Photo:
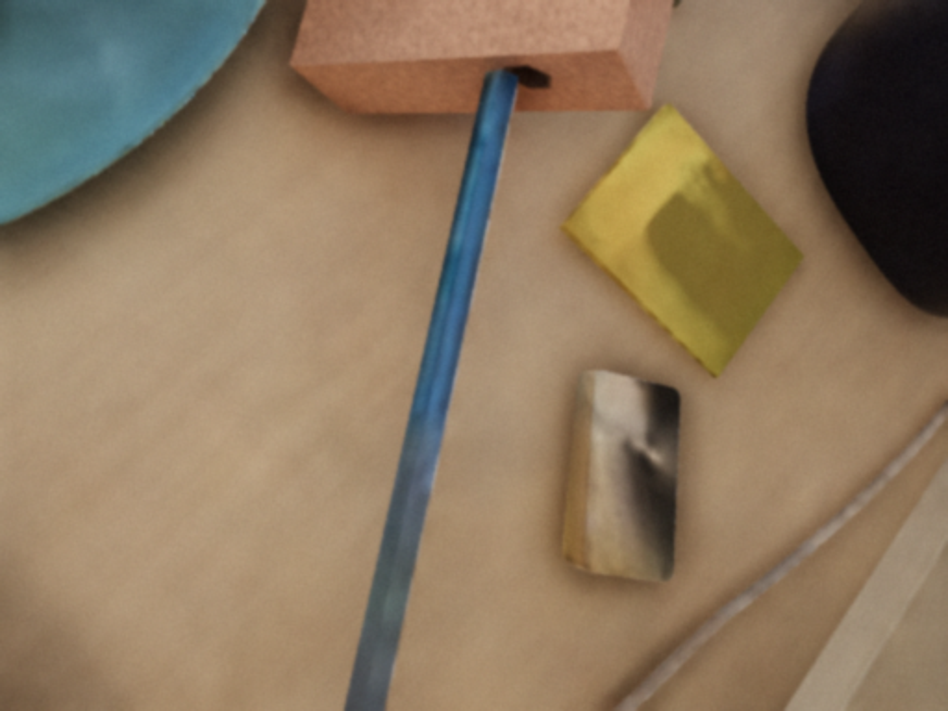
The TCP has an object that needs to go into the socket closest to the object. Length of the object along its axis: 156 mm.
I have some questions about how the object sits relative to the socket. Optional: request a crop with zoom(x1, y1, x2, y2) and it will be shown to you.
zoom(410, 30, 600, 220)
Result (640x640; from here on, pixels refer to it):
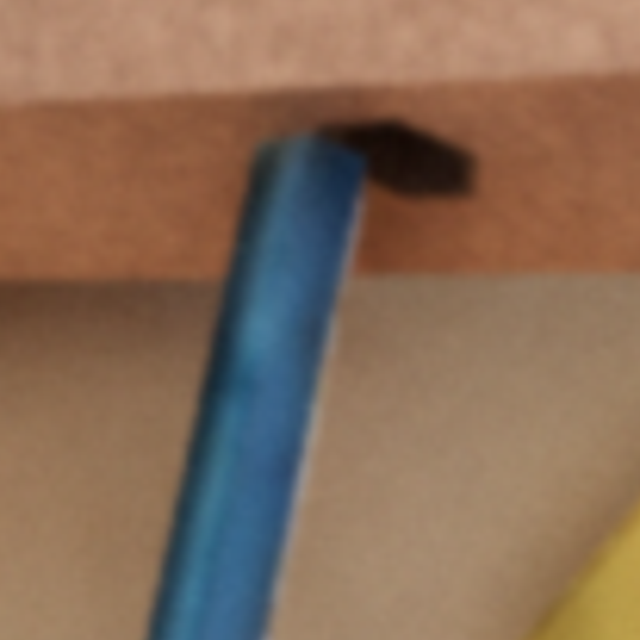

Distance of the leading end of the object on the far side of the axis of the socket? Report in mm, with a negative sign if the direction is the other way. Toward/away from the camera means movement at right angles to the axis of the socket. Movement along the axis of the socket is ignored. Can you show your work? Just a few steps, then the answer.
Leading end at (316, 159), socket at (402, 159)
Gap along the axis ≈ 0.4 mm
Pushed straight in, it lands at (318, 153)
Its miss has a component of 14.9 px to the far side
Scale that way ≈ 7.96 px/mm
Offset = 14.9 / 7.96 = 1.9 mm
Answer: 1.9

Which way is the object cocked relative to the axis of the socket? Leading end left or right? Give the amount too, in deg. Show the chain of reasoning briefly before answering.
Leading end at (316, 159)
20 mm back along its center line: (252, 453)
If it were straight, that would be at (242, 460)
The difference has a component of 8.3 px right
At about 16.51 px/mm, that's 8.3 / 16.51 = 0.5 mm
Its back end leans asin(0.5 / 20) = 1° that way, so its leading end points left
Answer: left, 1°

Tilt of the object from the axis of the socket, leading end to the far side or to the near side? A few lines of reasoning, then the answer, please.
If it were straight, the object would be seen about 63° from end-on
It's seen about 59° from end-on
Its back end leans 63 - 59 = 4° to the near side, so its leading end points to the far side
Answer: far side

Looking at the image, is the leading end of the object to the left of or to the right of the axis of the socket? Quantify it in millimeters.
left, 5.2 mm
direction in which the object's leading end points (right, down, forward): [0.20, -0.96, 0.20]
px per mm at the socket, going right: 16.3
